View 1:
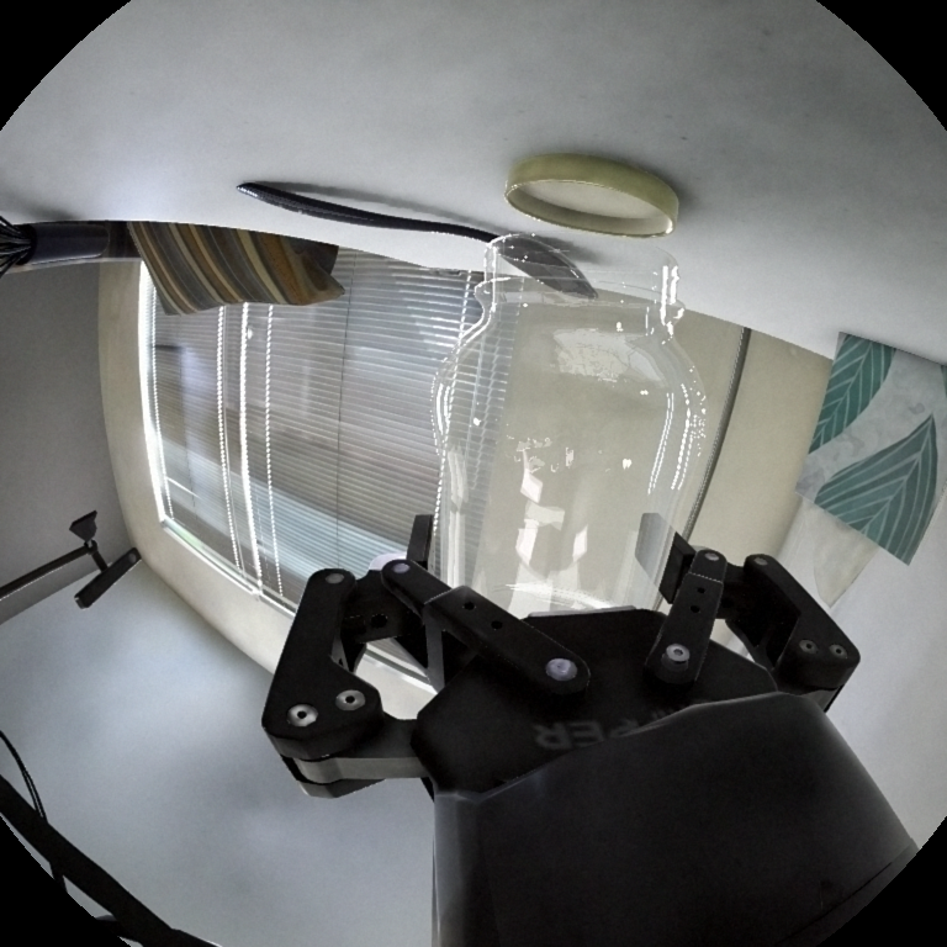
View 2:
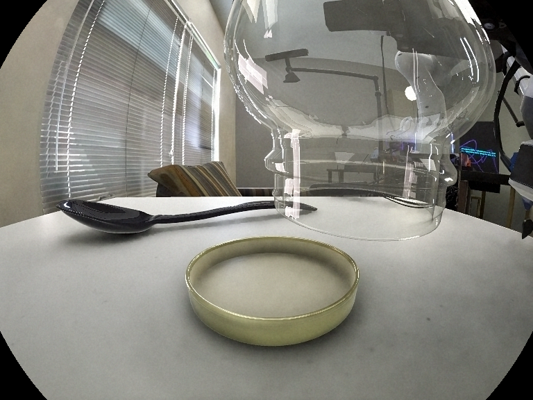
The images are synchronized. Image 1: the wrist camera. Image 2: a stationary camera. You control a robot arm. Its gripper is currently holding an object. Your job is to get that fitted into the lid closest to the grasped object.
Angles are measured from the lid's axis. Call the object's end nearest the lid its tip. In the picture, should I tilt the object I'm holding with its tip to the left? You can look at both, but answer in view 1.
No
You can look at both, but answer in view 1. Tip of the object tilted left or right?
Left
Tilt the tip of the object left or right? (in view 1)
Right
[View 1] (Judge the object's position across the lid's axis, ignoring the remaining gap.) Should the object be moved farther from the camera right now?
Yes
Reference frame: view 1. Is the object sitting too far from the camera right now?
No
